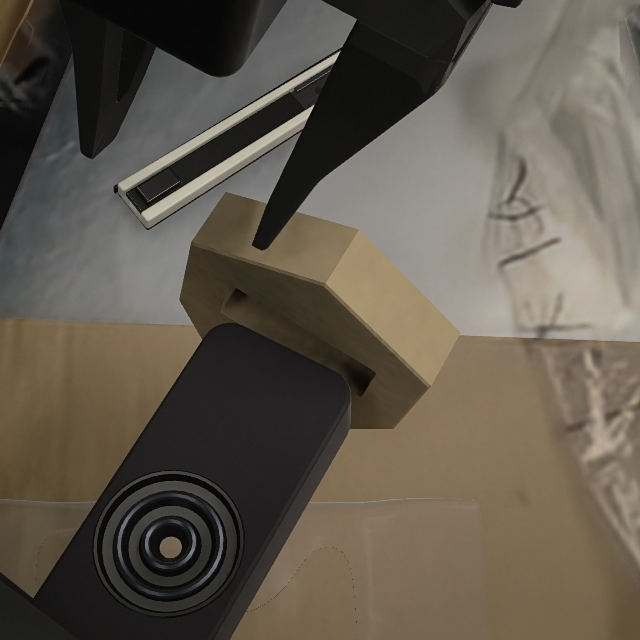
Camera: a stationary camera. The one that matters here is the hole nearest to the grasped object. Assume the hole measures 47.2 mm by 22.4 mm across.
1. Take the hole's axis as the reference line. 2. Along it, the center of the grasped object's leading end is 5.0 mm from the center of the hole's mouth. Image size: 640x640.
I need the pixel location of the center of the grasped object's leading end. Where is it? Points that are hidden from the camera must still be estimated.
(291, 361)
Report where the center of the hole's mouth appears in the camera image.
(296, 341)
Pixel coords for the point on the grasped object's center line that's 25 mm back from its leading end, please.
(245, 434)
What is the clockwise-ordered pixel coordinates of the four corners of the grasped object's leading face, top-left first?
(230, 315), (351, 375), (349, 405), (234, 347)
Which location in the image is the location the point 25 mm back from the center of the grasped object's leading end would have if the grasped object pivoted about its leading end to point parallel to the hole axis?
(245, 434)
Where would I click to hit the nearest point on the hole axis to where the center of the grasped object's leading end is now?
(287, 356)
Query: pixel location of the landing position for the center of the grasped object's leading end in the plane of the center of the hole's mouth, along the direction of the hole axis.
(299, 346)
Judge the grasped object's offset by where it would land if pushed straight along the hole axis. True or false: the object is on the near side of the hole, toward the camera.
False
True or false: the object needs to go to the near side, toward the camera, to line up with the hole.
True
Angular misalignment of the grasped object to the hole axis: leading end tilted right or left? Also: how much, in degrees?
0 degrees
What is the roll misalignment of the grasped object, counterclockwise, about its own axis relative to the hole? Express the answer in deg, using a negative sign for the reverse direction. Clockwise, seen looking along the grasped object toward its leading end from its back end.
12
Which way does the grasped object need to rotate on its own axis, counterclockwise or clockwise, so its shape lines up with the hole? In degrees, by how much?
12 degrees clockwise
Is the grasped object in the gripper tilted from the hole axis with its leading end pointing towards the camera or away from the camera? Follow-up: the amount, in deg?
1 degree away
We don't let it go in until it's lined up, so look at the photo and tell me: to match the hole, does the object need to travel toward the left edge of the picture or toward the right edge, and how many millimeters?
Toward the left edge, 1 mm
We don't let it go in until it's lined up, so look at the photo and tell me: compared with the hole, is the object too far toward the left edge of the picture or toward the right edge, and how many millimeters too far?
Toward the right edge, 1 mm
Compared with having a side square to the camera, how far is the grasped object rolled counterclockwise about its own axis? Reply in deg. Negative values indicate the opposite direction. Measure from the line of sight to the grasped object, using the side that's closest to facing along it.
14
